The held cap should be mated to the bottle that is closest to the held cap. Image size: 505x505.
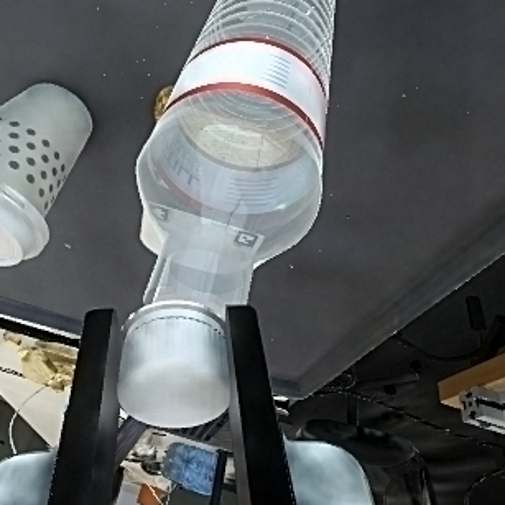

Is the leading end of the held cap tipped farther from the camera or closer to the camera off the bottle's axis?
Farther
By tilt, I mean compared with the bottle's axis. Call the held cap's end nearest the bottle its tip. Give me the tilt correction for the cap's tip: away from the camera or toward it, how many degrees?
Toward the camera, 18°
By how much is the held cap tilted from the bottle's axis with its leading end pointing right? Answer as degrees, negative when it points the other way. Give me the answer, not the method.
-12
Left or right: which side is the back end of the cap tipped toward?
Right
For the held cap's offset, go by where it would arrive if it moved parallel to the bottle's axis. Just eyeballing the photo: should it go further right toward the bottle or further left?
It should go further right.
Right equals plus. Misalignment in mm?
-2.8 mm
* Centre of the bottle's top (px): (192, 316)
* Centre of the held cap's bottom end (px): (175, 337)
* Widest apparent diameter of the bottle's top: 87 px
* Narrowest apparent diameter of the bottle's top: 37 px
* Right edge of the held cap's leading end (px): (229, 343)
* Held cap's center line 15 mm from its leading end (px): (175, 393)
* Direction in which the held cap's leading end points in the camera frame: [-0.01, -0.57, 0.82]
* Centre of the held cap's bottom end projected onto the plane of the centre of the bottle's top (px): (182, 314)
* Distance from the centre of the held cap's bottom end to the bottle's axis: 2.8 mm
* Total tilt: 22°
